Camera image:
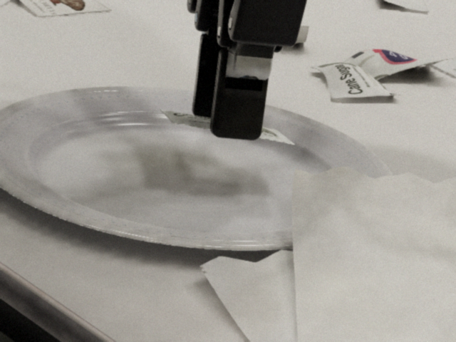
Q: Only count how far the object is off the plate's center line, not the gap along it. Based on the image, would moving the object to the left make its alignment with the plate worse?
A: No
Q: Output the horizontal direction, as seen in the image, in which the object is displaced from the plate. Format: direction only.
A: right
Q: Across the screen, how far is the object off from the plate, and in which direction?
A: 15.3 mm to the right
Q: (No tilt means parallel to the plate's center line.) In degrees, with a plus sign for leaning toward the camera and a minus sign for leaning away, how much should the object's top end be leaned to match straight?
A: +12°
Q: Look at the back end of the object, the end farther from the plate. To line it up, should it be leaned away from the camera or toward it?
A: Toward it
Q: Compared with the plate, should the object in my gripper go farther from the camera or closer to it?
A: It should go farther from the camera.
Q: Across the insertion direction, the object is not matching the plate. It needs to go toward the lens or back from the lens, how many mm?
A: Back from the lens, 6.1 mm.
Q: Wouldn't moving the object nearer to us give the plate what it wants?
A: No
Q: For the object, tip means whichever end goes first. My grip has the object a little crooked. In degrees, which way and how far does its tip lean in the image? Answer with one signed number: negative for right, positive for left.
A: 4°
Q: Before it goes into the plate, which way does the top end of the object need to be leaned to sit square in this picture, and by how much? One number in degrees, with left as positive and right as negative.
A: 4°
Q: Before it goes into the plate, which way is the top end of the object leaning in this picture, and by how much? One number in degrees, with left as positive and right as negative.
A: -4°
